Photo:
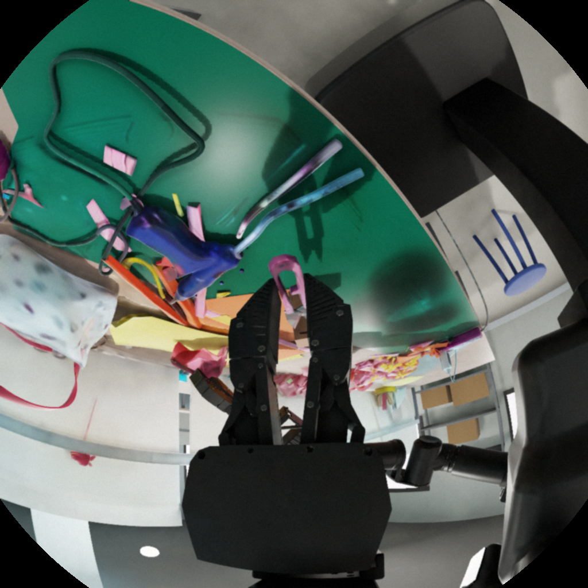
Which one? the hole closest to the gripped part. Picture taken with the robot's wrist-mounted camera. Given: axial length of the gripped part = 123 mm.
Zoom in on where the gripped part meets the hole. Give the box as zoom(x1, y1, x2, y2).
zoom(260, 260, 360, 360)
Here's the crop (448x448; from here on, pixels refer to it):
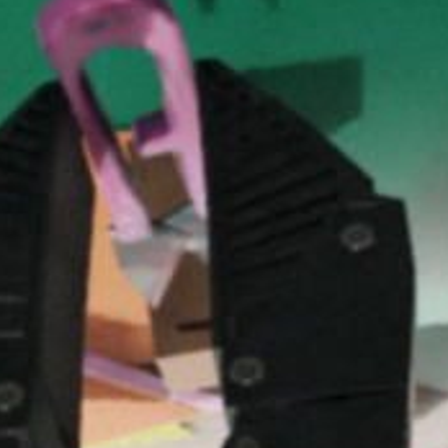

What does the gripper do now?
Shift the gripped part 6.8 mm right. Then push it straight in.

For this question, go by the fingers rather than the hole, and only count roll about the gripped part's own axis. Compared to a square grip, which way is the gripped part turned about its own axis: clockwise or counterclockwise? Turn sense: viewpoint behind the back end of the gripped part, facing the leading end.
counterclockwise
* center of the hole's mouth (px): x=227, y=322
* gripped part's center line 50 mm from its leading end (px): x=159, y=202
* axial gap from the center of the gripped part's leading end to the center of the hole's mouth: 25.9 mm
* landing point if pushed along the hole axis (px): x=203, y=330
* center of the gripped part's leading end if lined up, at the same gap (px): x=216, y=285
